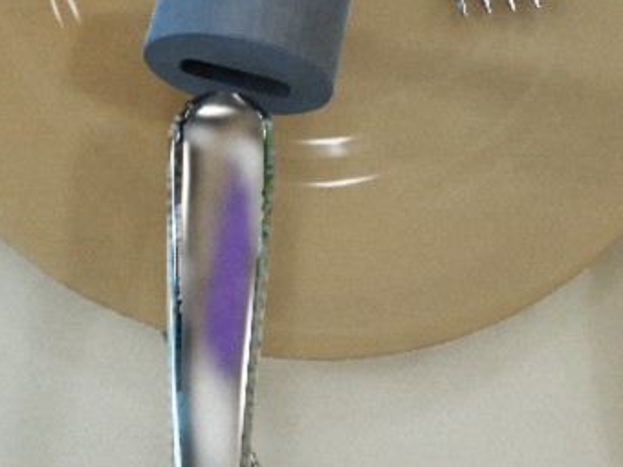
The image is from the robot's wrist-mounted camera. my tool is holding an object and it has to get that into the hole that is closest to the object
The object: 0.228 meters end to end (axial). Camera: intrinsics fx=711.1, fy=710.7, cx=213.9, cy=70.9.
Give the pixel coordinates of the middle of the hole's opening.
[235, 78]
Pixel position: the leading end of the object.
[224, 95]
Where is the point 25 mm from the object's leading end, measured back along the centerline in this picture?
[219, 235]
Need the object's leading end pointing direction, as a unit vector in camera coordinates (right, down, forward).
[0.04, -0.95, 0.31]
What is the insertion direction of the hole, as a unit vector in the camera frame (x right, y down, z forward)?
[0.23, -0.90, 0.36]
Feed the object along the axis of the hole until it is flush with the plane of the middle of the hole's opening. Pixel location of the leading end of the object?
[232, 65]
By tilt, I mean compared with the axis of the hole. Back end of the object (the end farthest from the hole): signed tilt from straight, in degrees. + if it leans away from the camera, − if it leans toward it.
3°
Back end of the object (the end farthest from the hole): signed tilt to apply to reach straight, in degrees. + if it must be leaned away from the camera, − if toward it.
-3°
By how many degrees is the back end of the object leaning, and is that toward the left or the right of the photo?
11°, toward the right.
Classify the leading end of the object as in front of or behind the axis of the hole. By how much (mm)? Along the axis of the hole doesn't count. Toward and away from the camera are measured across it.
In front, 5.9 mm
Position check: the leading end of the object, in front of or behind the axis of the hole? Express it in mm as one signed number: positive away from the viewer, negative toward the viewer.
-5.9
